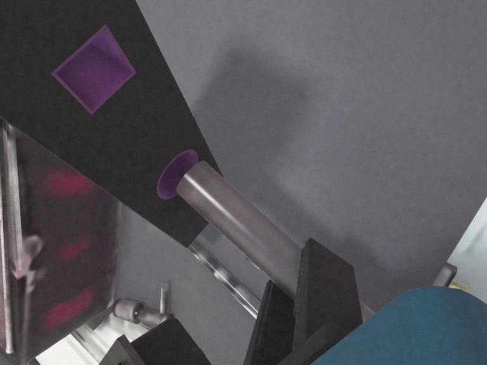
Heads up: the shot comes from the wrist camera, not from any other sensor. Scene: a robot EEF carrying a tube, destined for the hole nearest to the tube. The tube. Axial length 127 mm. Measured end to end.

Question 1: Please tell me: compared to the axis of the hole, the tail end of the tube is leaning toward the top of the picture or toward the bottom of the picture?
Down
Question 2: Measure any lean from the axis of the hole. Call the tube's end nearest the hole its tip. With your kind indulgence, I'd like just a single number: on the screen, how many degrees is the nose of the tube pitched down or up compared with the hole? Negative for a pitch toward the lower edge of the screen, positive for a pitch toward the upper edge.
+4°
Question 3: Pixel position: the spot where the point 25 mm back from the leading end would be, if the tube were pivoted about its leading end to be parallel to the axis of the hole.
x=227, y=205
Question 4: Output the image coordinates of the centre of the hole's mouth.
x=178, y=175
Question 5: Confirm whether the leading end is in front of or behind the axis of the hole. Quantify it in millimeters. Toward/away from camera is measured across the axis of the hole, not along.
2.7 mm behind
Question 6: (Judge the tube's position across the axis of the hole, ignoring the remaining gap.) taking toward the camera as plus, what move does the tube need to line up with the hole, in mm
+2.7 mm
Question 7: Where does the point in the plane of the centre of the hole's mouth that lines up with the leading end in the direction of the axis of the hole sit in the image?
x=184, y=171
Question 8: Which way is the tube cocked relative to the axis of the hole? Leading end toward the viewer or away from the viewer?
Toward
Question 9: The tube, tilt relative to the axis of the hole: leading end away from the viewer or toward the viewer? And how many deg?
11° toward
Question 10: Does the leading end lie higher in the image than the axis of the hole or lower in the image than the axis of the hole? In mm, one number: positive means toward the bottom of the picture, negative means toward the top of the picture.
-3.0
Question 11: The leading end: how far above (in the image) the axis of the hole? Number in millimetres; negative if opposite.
3.0
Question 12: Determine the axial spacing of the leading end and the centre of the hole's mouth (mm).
2.7
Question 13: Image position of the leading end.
x=188, y=175
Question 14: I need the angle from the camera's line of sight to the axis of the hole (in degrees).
61
